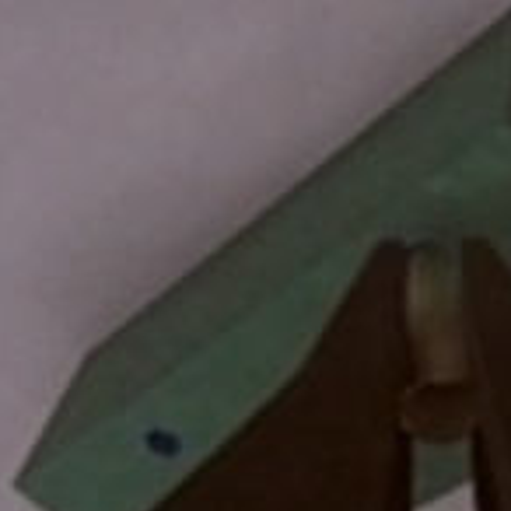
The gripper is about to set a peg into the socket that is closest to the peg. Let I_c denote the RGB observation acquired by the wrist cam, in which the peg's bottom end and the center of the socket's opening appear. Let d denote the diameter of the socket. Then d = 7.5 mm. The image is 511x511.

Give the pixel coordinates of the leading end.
(430, 261)
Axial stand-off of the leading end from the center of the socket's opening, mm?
2 mm
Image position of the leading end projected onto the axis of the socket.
(425, 271)
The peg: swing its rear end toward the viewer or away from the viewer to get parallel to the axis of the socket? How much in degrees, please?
16.1° away
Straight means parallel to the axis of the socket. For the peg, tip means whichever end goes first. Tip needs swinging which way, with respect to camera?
Toward the camera.
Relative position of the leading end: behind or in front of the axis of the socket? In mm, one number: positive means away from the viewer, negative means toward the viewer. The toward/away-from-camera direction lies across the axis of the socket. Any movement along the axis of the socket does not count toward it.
-2
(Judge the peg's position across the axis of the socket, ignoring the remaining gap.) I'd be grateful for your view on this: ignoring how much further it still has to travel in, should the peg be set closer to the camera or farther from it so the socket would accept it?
farther
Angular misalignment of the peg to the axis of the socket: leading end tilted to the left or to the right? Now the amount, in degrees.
5.1° left
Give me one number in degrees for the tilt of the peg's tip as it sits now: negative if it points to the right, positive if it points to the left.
+5.1°
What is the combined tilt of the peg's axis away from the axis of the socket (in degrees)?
16.8
